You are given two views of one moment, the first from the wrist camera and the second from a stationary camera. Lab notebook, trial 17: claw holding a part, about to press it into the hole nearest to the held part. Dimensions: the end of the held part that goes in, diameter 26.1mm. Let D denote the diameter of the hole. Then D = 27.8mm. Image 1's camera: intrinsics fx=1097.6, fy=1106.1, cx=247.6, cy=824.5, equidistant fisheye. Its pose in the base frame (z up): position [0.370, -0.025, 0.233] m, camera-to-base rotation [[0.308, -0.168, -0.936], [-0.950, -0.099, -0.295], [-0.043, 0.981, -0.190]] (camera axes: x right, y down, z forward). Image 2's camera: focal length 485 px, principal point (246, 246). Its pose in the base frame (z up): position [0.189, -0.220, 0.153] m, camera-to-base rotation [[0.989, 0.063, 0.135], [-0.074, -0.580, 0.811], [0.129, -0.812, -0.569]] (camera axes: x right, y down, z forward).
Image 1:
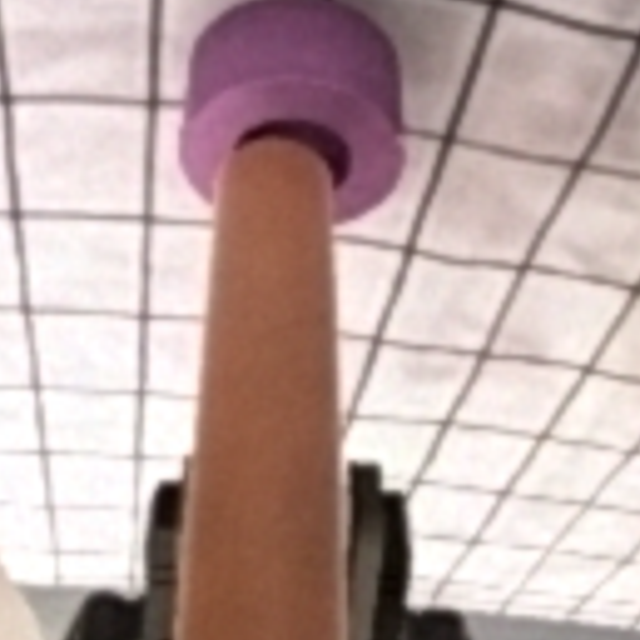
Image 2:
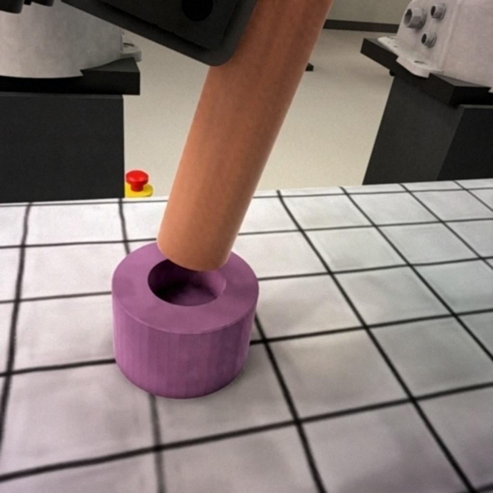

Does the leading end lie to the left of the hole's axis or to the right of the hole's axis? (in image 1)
left

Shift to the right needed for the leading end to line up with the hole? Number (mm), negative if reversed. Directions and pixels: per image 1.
4

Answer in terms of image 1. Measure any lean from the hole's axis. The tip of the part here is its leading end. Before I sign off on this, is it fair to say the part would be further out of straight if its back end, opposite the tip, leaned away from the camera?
No

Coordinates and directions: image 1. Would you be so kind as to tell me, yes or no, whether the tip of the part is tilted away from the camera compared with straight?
Yes
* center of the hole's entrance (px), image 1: (291, 161)
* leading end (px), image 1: (274, 182)
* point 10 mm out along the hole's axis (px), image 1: (290, 190)
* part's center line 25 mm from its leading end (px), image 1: (271, 244)
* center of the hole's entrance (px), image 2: (187, 279)
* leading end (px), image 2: (191, 251)
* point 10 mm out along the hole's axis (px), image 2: (188, 257)
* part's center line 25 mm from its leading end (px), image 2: (213, 189)
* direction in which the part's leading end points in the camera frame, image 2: [-0.34, 0.81, 0.47]
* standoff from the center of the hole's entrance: 10 mm
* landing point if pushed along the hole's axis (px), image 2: (189, 272)
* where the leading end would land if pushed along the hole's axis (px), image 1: (275, 154)
